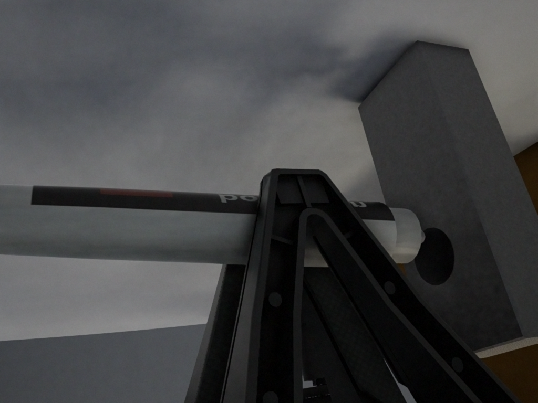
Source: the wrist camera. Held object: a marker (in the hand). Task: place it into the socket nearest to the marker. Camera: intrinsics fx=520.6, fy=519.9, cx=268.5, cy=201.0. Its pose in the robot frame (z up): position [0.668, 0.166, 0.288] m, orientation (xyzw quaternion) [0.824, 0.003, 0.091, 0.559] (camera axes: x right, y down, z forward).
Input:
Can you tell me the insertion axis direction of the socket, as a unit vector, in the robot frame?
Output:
[0.96, -0.28, 0.00]

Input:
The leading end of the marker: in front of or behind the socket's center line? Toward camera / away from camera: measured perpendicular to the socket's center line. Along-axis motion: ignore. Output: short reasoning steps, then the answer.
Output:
Leading end at (423, 236), socket at (433, 256)
Gap along the axis ≈ 4.3 mm
Pushed straight in, it lands at (436, 236)
Its miss has a component of 4.2 px toward the viewer
Scale that way ≈ 2.65 px/mm
Offset = 4.2 / 2.65 = 1.6 mm
=> In front

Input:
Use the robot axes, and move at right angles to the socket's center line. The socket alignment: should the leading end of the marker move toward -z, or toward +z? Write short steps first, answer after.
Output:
Move toward the bottom of the picture ≈ 5.1 mm, along [-0.08, -0.28, 0.96]
Move away from the viewer ≈ 1.6 mm, along [-0.27, -0.92, -0.29]
z: 5.1 × 0.96 + 1.6 × -0.29 = 4.4 mm
=> +z

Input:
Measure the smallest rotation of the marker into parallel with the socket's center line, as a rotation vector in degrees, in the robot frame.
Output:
[1, 3, -1]

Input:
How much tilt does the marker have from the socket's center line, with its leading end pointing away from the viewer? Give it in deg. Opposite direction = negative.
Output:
-2

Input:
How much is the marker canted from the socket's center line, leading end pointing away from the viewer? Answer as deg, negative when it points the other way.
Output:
-2

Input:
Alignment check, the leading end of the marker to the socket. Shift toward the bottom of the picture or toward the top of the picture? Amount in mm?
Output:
5.1 mm down

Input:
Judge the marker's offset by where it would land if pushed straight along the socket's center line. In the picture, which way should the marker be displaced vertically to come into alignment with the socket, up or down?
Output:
Down
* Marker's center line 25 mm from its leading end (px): (338, 233)
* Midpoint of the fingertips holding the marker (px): (274, 200)
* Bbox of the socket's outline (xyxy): [414, 227, 454, 285]
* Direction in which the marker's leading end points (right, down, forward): [0.92, 0.06, 0.38]
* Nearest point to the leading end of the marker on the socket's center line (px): (420, 256)
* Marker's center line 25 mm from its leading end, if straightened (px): (340, 238)
